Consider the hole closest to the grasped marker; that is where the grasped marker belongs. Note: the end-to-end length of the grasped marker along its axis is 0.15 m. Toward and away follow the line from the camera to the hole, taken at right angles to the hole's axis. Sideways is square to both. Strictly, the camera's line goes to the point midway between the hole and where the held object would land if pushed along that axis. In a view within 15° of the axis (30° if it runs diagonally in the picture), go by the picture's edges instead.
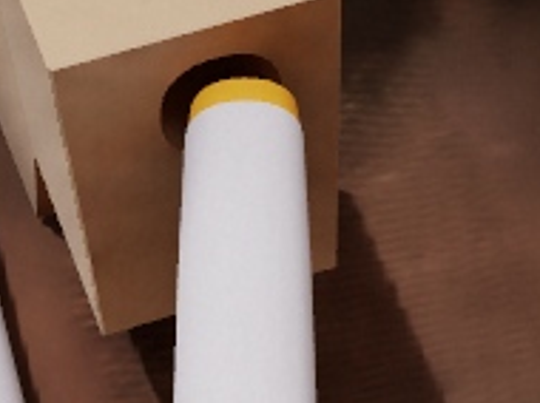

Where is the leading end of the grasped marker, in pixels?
(244, 115)
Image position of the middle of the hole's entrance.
(221, 105)
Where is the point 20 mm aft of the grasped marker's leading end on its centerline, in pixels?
(244, 223)
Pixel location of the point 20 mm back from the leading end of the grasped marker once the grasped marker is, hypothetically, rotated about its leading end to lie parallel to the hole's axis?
(295, 218)
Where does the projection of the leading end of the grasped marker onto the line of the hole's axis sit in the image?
(227, 119)
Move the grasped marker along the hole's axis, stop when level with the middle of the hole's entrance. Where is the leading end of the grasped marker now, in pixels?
(237, 101)
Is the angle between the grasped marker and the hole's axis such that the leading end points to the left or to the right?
right
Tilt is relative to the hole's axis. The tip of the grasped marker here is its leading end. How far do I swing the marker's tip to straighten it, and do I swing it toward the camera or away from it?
7.8°, toward the camera
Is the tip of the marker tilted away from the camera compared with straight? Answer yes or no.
yes
